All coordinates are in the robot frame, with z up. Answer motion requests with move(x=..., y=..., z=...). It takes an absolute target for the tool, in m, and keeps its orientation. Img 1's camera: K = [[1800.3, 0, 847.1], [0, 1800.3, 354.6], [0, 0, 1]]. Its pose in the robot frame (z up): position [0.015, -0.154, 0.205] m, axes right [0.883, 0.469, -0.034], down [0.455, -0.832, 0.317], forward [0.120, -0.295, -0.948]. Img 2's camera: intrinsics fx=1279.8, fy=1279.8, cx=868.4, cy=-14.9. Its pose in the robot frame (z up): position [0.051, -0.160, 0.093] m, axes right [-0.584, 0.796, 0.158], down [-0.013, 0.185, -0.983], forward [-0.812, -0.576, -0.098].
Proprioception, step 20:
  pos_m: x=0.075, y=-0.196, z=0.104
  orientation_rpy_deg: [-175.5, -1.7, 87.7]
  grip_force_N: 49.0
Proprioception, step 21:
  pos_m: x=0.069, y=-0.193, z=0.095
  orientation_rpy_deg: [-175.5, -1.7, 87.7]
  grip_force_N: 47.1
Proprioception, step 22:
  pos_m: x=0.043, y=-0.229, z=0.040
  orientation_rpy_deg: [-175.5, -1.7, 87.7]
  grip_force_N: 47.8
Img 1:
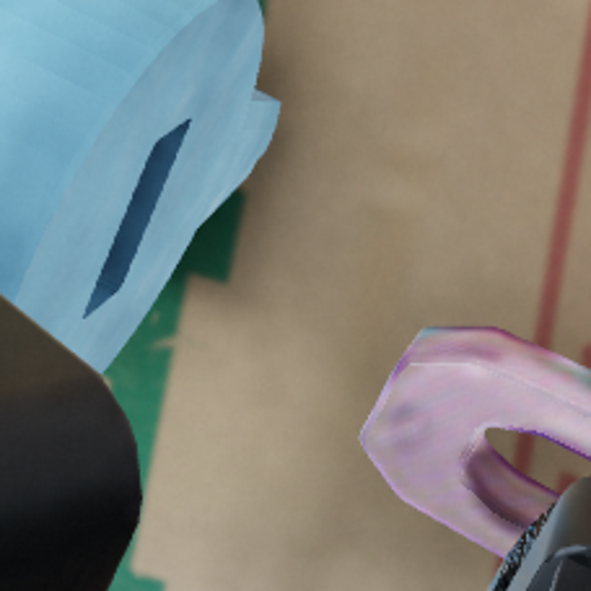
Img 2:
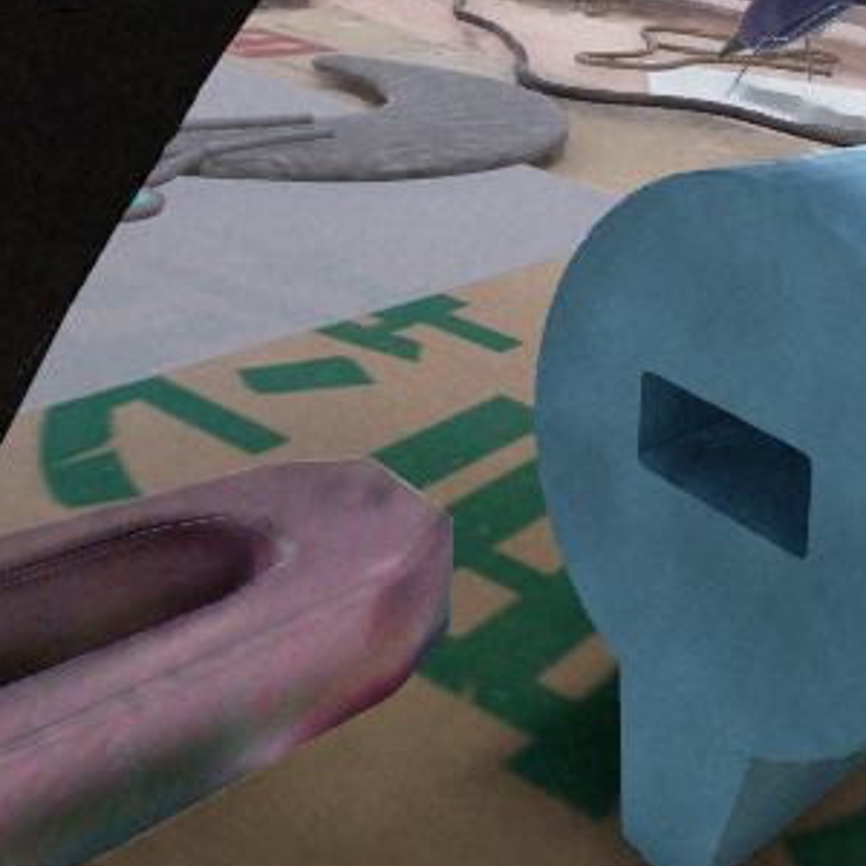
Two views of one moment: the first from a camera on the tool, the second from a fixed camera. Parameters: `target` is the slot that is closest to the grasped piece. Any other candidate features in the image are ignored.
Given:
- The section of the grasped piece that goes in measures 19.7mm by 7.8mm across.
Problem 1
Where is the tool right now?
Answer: x=0.043, y=-0.229, z=0.040
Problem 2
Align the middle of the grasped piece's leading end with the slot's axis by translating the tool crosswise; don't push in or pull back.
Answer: move(x=0.043, y=-0.226, z=0.038)
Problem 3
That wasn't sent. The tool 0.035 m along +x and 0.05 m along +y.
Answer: move(x=0.078, y=-0.179, z=0.040)
